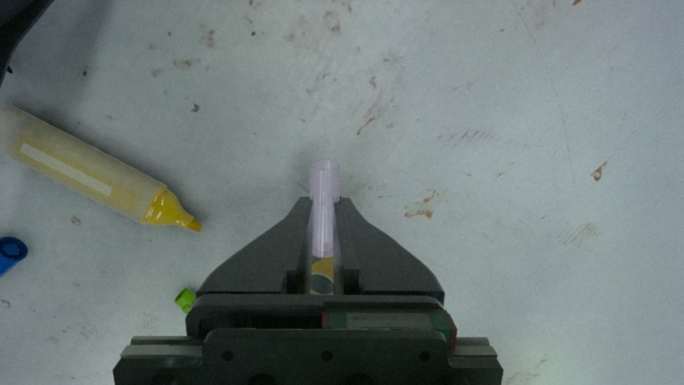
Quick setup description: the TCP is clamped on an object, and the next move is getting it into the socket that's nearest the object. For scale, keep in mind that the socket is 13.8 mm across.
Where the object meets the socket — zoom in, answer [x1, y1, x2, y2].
[220, 130, 430, 340]
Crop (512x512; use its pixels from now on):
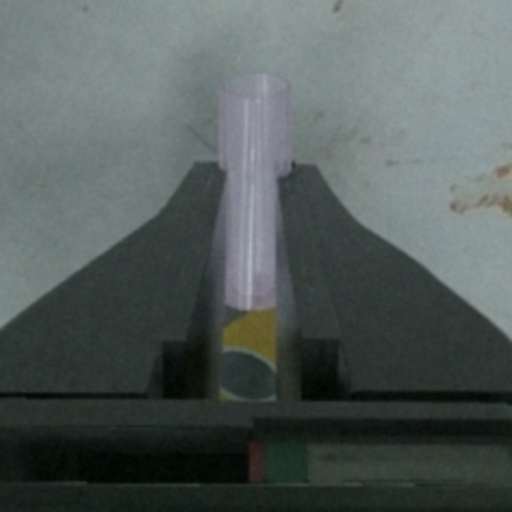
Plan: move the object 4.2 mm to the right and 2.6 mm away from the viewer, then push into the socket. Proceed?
Not yet. Swing the object's back end 17° to the right and 5° away from the viewer, pivoting on its leading end. Then make that move, and push it straight in.
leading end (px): [253, 290]
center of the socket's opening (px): [244, 374]
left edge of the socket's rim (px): [210, 361]
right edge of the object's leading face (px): [289, 295]
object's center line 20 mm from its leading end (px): [254, 192]
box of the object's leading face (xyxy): [216, 270, 290, 311]
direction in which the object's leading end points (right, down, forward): [-0.03, 0.90, 0.44]
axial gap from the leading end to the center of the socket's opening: 19.7 mm
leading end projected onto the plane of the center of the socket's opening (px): [221, 374]
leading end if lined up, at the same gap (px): [277, 291]
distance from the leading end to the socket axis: 4.9 mm
